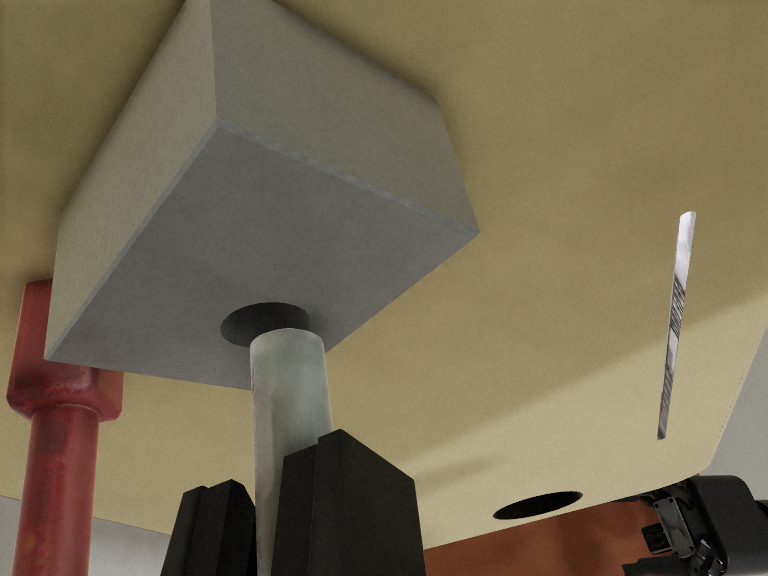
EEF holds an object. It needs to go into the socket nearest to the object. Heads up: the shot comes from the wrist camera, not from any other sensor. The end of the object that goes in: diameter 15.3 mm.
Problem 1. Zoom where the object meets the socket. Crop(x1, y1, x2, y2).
crop(160, 230, 380, 450)
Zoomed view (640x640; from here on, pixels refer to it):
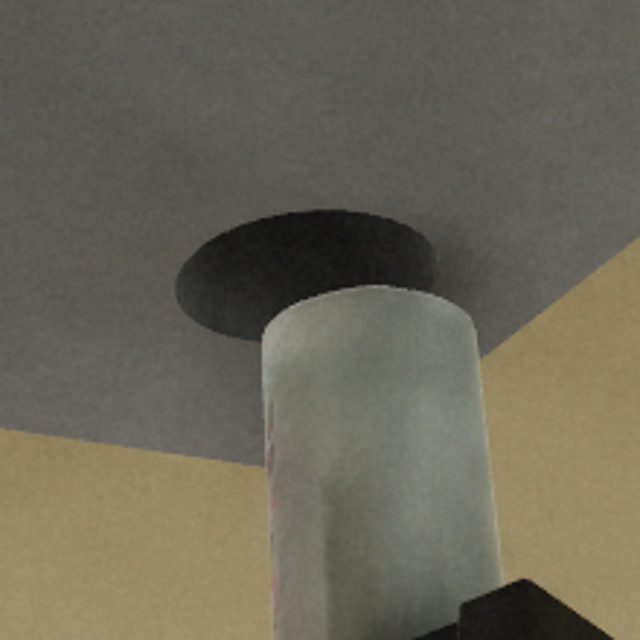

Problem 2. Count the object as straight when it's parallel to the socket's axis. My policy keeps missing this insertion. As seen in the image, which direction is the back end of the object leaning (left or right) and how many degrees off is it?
Left, 3 degrees

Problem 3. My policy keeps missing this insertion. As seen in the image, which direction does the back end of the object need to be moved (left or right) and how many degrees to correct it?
Right, 3 degrees

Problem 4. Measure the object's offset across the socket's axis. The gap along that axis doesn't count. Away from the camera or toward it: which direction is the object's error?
Away from the camera.

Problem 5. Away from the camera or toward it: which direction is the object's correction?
Toward the camera.

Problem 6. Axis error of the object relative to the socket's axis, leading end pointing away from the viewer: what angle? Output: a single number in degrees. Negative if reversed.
-1

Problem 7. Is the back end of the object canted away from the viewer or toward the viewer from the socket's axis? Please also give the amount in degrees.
away, 1 deg
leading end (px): (368, 319)
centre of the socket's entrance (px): (308, 280)
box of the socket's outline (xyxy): [175, 210, 439, 343]
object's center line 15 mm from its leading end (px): (379, 516)
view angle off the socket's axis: 60 deg
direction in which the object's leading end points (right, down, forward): [-0.13, -0.84, 0.53]
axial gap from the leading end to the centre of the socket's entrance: 3 mm
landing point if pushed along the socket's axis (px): (364, 288)
